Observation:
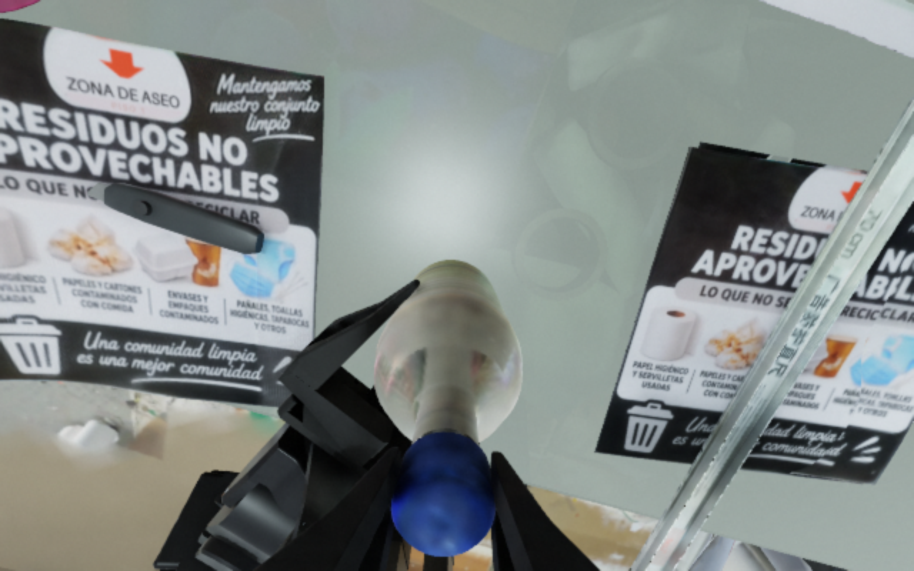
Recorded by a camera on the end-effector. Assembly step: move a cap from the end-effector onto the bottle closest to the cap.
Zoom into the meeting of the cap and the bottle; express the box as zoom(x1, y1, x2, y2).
zoom(360, 371, 560, 571)
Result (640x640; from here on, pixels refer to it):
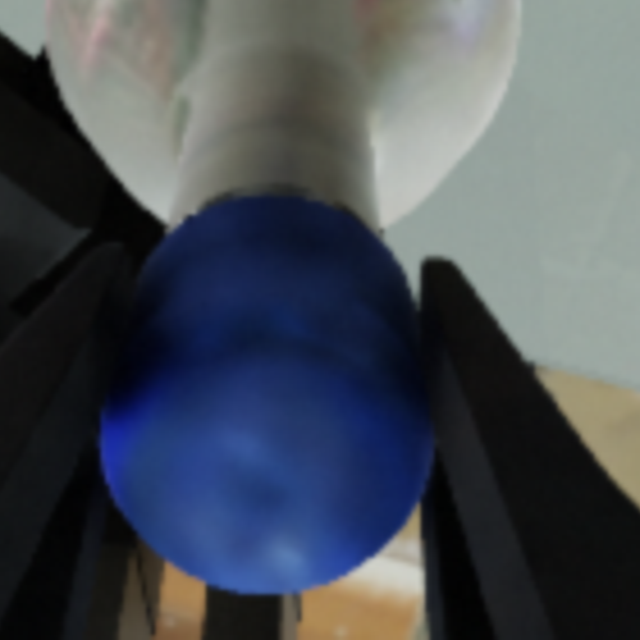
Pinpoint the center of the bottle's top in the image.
(272, 280)
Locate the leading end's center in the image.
(273, 326)
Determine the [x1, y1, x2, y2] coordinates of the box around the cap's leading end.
[129, 194, 417, 452]
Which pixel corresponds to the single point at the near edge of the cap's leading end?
(278, 193)
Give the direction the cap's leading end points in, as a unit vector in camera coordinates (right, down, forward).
[0.01, -0.15, 0.99]
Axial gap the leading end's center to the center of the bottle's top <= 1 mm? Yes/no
No
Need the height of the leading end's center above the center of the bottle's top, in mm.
7.9 mm
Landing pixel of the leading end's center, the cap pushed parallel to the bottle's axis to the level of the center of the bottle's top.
(275, 263)
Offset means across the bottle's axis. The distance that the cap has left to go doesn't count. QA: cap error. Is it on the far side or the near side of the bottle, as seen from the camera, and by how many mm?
Near side, 2.2 mm
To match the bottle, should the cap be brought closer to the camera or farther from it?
Farther
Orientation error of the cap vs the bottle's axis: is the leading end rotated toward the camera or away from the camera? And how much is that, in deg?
Away, 6 degrees
